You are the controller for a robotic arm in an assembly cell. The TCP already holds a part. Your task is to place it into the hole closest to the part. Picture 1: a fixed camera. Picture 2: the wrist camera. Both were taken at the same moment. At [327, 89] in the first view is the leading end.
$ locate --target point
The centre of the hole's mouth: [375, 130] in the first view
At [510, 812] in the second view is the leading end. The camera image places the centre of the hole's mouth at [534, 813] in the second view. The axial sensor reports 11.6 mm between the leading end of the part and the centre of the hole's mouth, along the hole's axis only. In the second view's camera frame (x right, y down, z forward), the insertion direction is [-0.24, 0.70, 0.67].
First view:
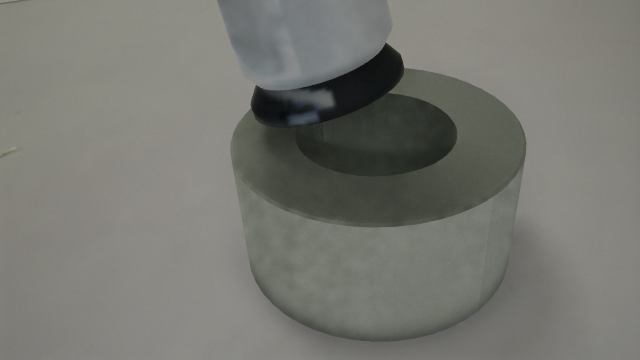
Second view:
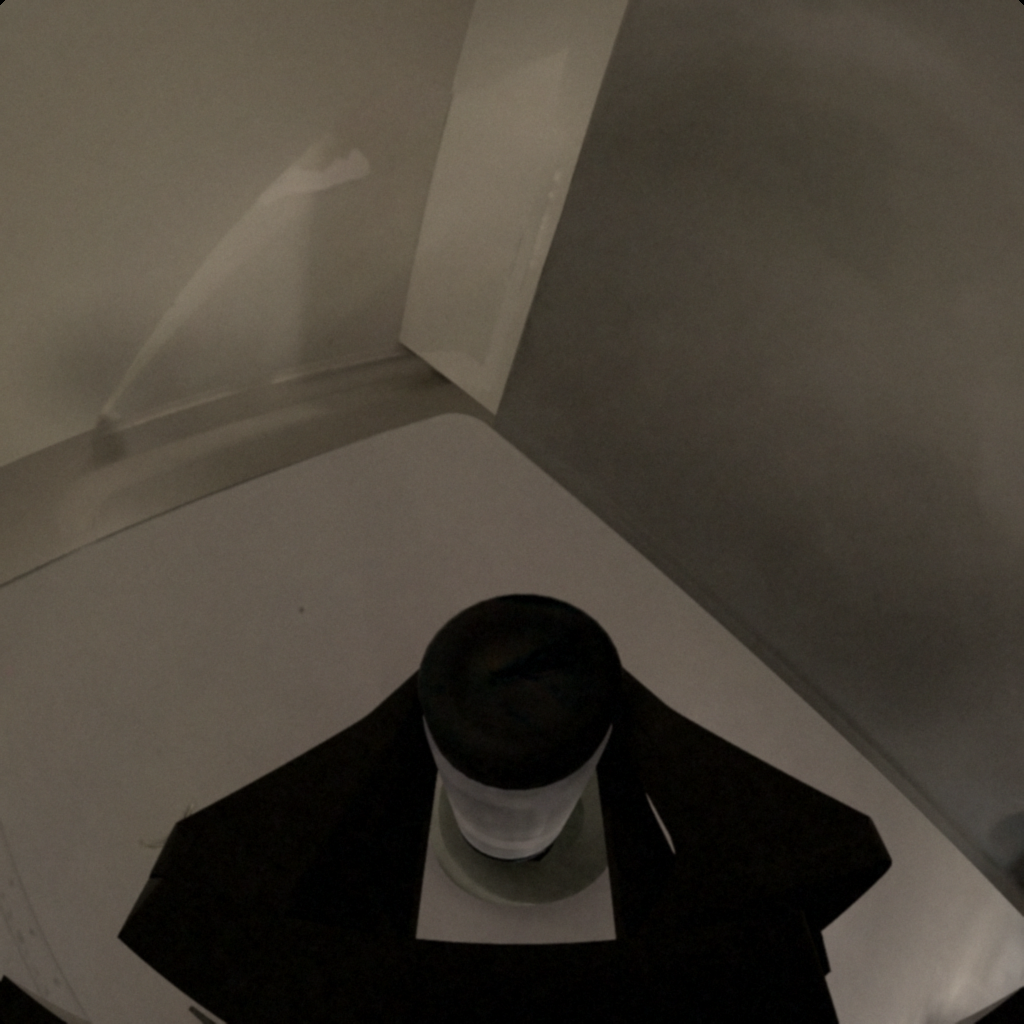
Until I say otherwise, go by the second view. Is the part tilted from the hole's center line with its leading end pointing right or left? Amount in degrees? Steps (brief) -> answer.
Leading end at [510, 812]
50 mm back along its center line: [506, 784]
If it were straight, that would be at [548, 781]
The difference has a component of 40.7 px left
At about 3.09 px/mm, that's 40.7 / 3.09 = 13.2 mm
Its back end leans asin(13.2 / 50) = 15° that way, so its leading end points right
=> 15° right

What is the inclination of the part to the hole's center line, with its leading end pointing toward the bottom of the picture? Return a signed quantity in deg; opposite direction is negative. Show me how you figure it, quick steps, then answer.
Leading end at [510, 812]
50 mm back along its center line: [506, 784]
If it were straight, that would be at [548, 781]
The difference has a component of 4.1 px toward the bottom of the picture
At about 2.94 px/mm, that's 4.1 / 2.94 = 1.4 mm
Its back end leans asin(1.4 / 50) = 2° that way, so its leading end points toward the top of the picture
=> -2

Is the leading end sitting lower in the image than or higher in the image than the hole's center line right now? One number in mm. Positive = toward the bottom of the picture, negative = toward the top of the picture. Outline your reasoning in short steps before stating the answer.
Leading end at [510, 812], hole at [534, 813]
Gap along the axis ≈ 11.6 mm
Pushed straight in, it lands at [504, 817]
Its miss has a component of 5.5 px toward the bottom of the picture
Scale that way ≈ 2.17 px/mm
Offset = 5.5 / 2.17 = 2.5 mm
=> +2.5
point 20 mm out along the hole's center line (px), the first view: [374, 66]
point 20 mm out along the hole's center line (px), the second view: [548, 803]
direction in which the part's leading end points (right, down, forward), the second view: [0.02, 0.71, 0.71]
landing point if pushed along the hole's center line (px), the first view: [329, 124]

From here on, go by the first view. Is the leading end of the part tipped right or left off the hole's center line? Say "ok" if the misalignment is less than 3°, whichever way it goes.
right

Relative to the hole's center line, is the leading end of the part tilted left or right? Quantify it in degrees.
14° right

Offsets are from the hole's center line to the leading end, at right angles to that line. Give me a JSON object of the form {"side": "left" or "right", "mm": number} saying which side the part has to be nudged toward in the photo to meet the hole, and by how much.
{"side": "right", "mm": 12.9}
